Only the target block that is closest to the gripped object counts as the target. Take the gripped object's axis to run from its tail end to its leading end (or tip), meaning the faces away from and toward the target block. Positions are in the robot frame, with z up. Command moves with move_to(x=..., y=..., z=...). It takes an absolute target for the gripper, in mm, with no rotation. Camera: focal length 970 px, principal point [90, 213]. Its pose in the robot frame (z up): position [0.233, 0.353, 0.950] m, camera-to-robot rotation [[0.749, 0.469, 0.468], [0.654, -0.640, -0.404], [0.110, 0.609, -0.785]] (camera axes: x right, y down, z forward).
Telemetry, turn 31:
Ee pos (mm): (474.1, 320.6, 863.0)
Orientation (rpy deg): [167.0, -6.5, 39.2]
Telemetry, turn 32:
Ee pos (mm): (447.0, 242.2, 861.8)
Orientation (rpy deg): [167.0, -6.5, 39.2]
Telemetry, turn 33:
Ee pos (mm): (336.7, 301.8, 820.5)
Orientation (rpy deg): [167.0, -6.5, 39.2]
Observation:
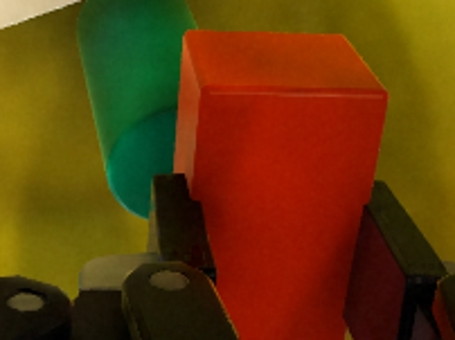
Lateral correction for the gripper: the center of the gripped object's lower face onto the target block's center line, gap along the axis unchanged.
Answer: move_to(x=329.0, y=292.9, z=820.5)

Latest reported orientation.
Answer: [167.0, -6.5, 39.2]

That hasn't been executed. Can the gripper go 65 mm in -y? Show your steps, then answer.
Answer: Now at (336.7, 301.8, 820.5)
Move by (0.0, -65.0, 0.0)
x: 336.7 + 0.0 = 336.7
y: 301.8 - 65.0 = 236.8
z: 820.5 + 0.0 = 820.5
So: move_to(x=336.7, y=236.8, z=820.5)
